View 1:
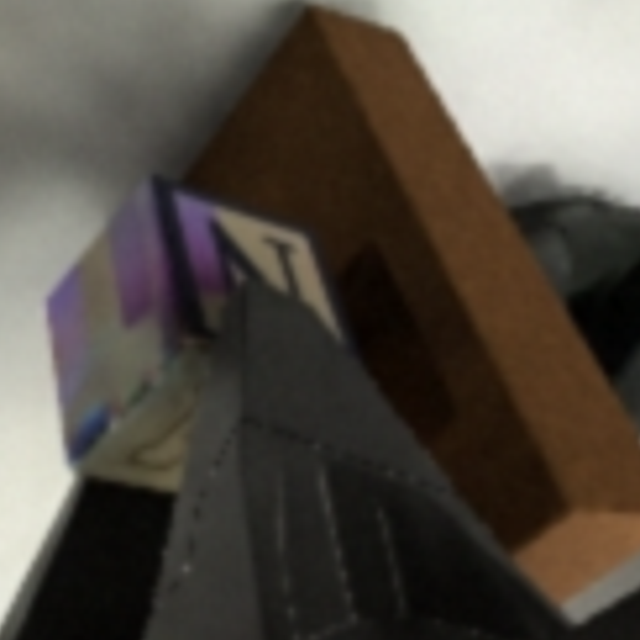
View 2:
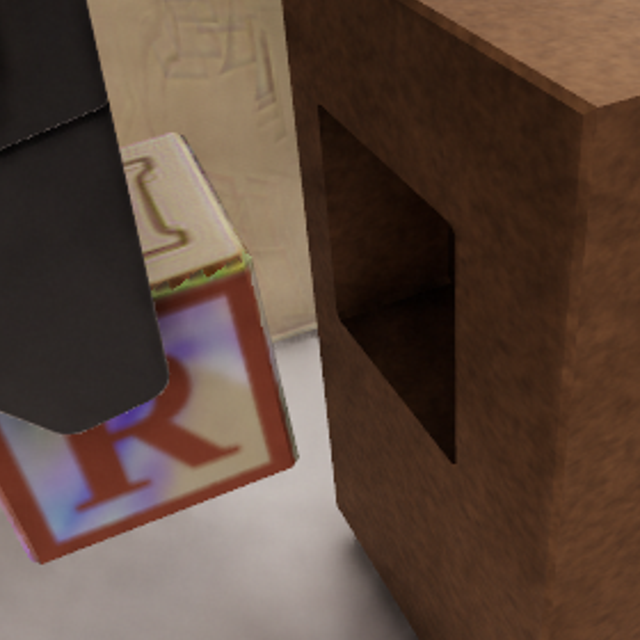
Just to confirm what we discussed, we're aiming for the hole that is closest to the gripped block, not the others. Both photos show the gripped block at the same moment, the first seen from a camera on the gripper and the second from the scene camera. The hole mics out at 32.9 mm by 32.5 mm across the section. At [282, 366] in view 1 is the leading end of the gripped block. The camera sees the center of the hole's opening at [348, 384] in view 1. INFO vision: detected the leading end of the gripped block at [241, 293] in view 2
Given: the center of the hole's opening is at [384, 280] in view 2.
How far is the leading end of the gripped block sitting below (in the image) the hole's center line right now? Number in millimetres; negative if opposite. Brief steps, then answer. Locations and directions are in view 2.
Leading end at [241, 293], hole at [384, 280]
Gap along the axis ≈ 16.2 mm
Pushed straight in, it lands at [369, 253]
Its miss has a component of 30.7 px up in the image
Scale that way ≈ 8.48 px/mm
Offset = 30.7 / 8.48 = 3.6 mm
=> -3.6

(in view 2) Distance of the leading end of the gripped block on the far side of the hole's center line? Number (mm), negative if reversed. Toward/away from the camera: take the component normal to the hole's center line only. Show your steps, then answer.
View 2: leading end at [241, 293], hole at [384, 280]
View 1: leading end at [282, 366], hole at [348, 384]
Let g be the gap along the axis, d the offset away from view 2's camera, and s the offset downward in view 2
s ≈ -3.6 mm
In view 2 it looks 15.9 mm out along the axis: 0.94 g + 0.34 d + 0.01 s = 15.9
In view 1 it looks -1.2 mm across the axis (down is positive): -0.97 d - 0.24 s = -1.2
Solving: g = 16.2 mm, d = 2.1 mm
=> 2.1

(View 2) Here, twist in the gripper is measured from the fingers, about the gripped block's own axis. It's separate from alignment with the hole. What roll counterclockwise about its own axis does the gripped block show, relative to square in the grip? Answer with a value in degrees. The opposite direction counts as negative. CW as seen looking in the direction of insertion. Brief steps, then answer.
Across its leading end, its midline runs from [213, 183] to [265, 387]
Square in the fingers, that would run from [213, 184] to [265, 386]
So it's rolled about 0°
=> 0

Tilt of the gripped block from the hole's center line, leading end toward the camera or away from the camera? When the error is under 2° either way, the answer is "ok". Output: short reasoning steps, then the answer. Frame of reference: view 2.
If it were straight, the gripped block would be seen about 78° from end-on
It's seen about 84° from end-on
Its back end leans 84 - 78 = 6° away from the camera, so its leading end points toward the camera
=> toward
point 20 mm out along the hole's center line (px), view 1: [243, 370]
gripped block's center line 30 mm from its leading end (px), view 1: [106, 319]
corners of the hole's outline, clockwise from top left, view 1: [373, 235], [459, 414], [323, 535], [261, 360]
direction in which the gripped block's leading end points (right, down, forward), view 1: [0.84, 0.28, 0.47]
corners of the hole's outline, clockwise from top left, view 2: [316, 101], [455, 227], [456, 468], [337, 317]
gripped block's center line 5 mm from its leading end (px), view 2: [199, 307]
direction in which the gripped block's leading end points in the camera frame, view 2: [0.92, -0.32, 0.23]
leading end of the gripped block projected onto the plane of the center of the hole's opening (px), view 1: [367, 378]

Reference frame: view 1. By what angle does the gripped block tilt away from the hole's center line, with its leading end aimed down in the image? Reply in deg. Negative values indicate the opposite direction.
6

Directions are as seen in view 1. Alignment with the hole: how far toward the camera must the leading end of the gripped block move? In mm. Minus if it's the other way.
-4.0

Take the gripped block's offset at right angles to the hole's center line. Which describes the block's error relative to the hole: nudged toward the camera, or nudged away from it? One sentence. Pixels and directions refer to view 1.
It's nudged toward the camera.
